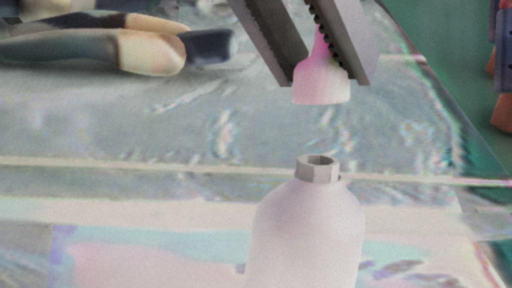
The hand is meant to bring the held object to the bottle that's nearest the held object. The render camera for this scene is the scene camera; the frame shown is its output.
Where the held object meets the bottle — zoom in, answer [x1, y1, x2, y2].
[240, 20, 440, 220]
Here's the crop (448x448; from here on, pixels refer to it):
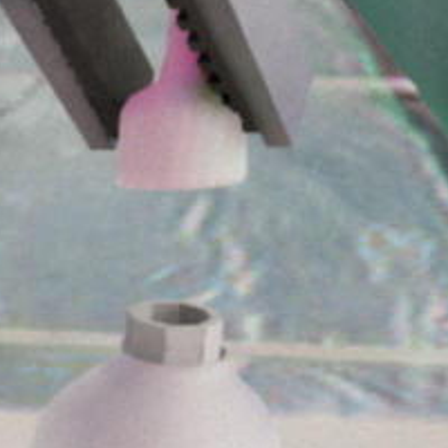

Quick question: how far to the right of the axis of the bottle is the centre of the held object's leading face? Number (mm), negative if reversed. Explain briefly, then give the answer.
Leading end at (179, 185), bottle at (174, 313)
Gap along the axis ≈ 18.1 mm
Pushed straight on, it lands at (167, 318)
Its miss has a component of 6.3 px left
Scale that way ≈ 7.65 px/mm
Offset = 6.3 / 7.65 = 0.8 mm
So: -0.8

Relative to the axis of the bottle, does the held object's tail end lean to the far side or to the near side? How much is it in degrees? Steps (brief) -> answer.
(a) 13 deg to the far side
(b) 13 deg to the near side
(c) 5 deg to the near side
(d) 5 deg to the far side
Leading end at (179, 185)
10 mm back along its center line: (182, 109)
If it were straight, that would be at (185, 110)
The difference has a component of 1.6 px to the far side
At about 1.97 px/mm, that's 1.6 / 1.97 = 0.8 mm
Its tail end leans asin(0.8 / 10) = 5° that way, so its leading end points to the near side
So: d

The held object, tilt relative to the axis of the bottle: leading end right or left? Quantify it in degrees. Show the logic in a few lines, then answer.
Leading end at (179, 185)
10 mm back along its center line: (182, 109)
If it were straight, that would be at (185, 110)
The difference has a component of 3.3 px left
At about 7.81 px/mm, that's 3.3 / 7.81 = 0.4 mm
Its tail end leans asin(0.4 / 10) = 2° that way, so its leading end points right
So: 2 deg right
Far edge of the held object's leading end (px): (180, 173)
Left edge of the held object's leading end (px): (114, 182)
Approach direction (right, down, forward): [-0.07, 0.95, 0.30]
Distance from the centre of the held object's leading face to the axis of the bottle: 2.3 mm
